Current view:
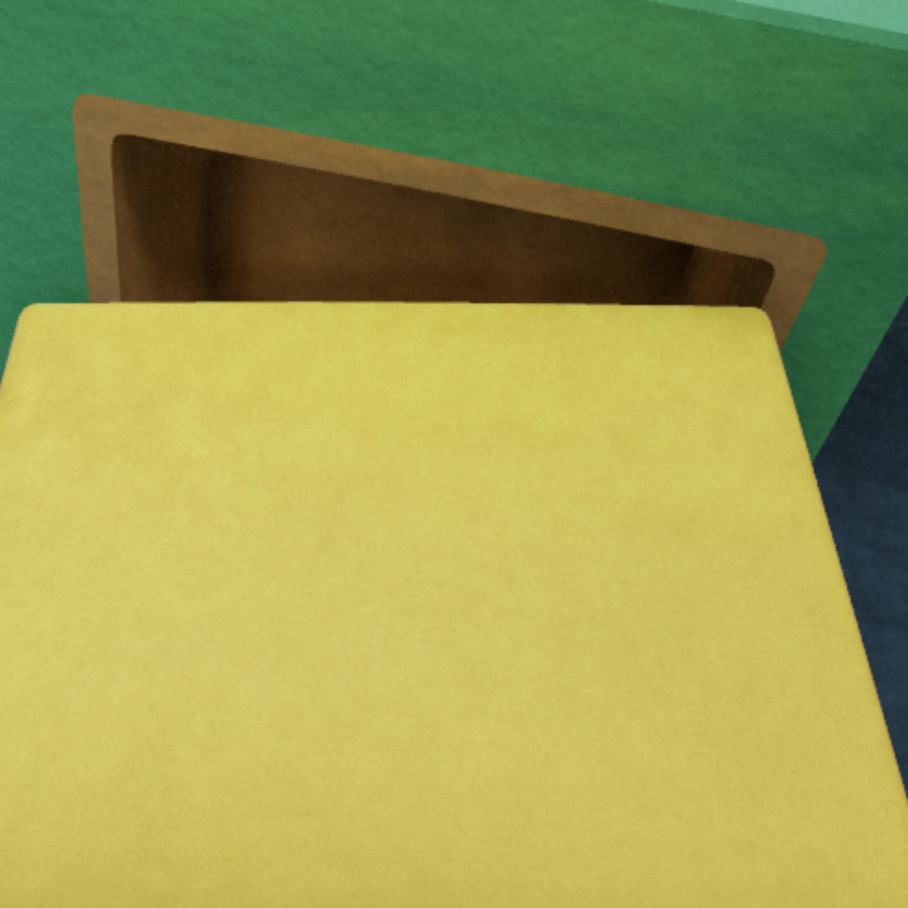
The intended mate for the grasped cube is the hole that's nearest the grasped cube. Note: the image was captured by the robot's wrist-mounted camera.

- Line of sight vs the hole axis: 48 degrees
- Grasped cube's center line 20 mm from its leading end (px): (391, 670)

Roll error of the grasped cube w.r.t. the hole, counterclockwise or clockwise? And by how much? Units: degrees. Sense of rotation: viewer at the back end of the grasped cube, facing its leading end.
6 degrees counterclockwise

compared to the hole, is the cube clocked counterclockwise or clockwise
counterclockwise
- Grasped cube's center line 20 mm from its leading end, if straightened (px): (357, 657)
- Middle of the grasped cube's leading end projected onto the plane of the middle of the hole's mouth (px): (409, 424)
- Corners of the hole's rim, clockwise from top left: (109, 126), (783, 262), (609, 643), (133, 540)
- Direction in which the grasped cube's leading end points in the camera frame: [-0.01, -0.74, 0.67]
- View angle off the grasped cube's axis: 57 degrees

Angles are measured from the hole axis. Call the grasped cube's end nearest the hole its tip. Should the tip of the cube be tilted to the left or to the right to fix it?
The tip should be tilted to the right.

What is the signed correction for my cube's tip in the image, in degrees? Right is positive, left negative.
11°

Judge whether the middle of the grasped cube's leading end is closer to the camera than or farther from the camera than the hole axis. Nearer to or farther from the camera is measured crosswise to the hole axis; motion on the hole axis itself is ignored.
Closer

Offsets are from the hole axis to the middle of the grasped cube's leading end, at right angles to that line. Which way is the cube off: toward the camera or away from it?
Toward the camera, 0.8 mm.
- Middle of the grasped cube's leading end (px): (391, 508)
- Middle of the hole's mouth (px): (399, 426)
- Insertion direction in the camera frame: [0.17, -0.66, 0.74]

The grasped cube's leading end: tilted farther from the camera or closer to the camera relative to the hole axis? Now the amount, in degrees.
4 degrees closer
